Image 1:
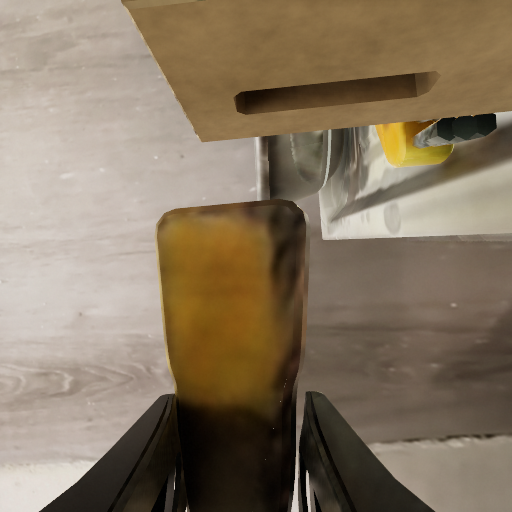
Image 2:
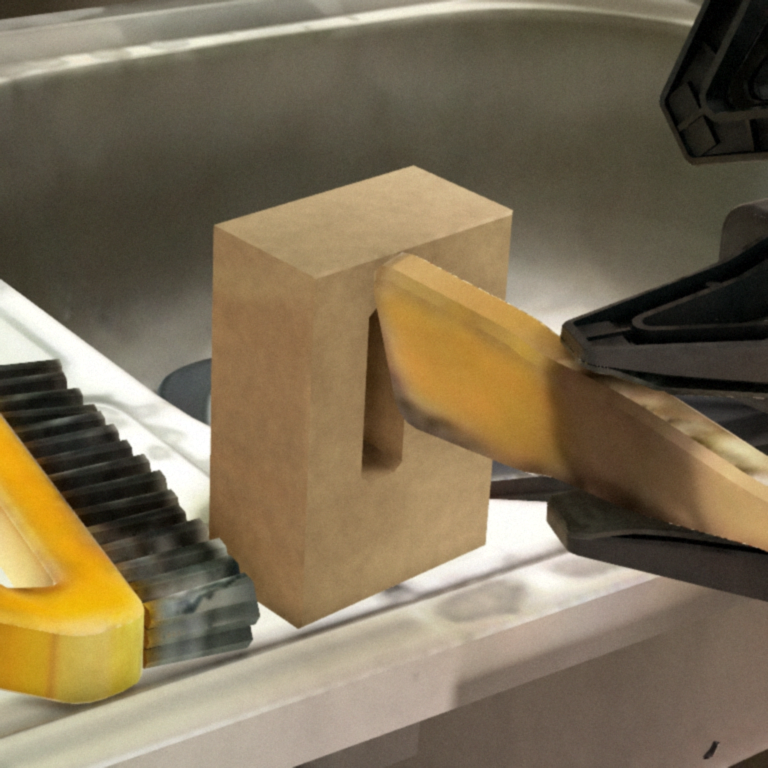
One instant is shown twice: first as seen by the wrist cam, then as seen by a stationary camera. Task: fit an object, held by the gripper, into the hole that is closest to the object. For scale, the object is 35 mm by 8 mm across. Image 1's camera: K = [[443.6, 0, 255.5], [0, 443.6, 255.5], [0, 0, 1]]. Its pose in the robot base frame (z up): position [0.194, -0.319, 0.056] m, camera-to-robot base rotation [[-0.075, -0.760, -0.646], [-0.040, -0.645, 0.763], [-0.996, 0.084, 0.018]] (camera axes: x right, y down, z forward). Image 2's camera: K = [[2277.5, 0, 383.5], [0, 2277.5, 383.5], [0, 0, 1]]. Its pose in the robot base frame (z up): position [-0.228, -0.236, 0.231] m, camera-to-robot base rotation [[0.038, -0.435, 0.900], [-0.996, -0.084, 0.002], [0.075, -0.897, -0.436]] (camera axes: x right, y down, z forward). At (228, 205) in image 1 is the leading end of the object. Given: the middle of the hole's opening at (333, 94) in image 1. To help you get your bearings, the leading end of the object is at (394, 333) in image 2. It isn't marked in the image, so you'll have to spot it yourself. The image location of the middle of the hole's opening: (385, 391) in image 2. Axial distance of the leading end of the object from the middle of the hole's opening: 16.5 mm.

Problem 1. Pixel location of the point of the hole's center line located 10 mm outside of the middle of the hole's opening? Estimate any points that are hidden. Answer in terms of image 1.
(338, 145)
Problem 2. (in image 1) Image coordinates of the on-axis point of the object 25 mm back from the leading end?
(233, 318)
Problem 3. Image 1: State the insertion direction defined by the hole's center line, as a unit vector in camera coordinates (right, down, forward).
[-0.08, -0.99, 0.08]
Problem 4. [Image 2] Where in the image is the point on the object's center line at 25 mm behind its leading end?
(493, 380)
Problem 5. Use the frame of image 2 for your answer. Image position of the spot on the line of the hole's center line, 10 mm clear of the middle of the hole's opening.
(421, 411)
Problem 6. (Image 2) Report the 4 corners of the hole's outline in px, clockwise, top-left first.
(369, 309), (411, 295), (401, 469), (360, 485)
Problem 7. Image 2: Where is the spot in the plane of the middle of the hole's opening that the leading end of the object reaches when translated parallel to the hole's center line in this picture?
(333, 301)
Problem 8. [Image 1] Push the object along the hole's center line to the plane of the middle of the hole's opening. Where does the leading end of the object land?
(223, 133)
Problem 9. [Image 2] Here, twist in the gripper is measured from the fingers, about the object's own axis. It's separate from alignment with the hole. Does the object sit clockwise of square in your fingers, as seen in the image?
No
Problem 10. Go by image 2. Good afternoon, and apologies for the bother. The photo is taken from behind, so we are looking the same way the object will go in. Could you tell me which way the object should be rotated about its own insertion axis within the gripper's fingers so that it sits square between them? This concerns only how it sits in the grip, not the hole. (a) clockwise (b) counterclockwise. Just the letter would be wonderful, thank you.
a
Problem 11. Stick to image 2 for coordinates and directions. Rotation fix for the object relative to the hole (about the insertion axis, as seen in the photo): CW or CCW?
CW
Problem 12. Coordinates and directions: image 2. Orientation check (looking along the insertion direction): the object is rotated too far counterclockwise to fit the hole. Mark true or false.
True
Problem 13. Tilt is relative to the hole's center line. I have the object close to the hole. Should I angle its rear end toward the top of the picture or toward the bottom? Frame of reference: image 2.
Bottom
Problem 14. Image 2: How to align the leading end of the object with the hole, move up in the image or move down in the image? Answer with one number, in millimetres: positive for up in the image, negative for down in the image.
-10.2
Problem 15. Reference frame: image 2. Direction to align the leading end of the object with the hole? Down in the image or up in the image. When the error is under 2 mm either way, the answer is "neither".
Down
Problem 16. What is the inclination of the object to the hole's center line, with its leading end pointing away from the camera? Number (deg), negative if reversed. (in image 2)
1
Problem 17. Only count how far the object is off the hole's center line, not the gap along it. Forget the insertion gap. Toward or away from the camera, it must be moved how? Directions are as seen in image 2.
Away from the camera
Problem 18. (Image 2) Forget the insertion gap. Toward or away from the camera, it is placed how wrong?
Too much toward the camera
